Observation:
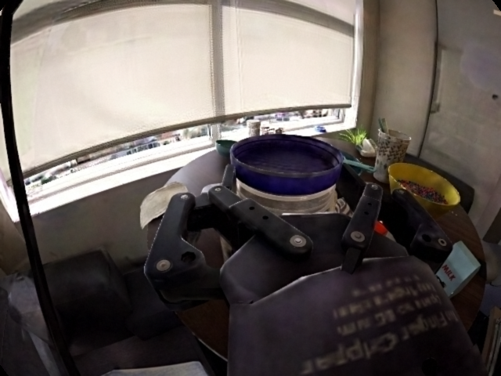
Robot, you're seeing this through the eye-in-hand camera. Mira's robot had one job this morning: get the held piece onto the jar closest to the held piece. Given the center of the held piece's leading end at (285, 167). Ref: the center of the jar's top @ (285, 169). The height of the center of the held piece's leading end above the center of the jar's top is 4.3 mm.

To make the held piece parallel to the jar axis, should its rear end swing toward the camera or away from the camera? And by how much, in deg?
toward, 1°

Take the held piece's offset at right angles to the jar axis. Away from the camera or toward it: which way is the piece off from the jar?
toward

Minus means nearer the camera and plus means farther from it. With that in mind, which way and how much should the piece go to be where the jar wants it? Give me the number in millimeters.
+5.3 mm

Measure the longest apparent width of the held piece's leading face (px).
107 px

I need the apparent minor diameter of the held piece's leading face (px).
46 px

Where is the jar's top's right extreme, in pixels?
(336, 173)

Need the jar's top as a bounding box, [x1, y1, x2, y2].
[233, 150, 336, 198]

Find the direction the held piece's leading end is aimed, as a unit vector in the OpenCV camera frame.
[0.01, 0.86, 0.50]

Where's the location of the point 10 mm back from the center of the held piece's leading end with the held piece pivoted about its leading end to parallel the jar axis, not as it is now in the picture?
(286, 156)

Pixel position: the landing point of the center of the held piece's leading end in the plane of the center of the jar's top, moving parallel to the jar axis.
(285, 171)

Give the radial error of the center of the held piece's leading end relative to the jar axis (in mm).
5.3 mm
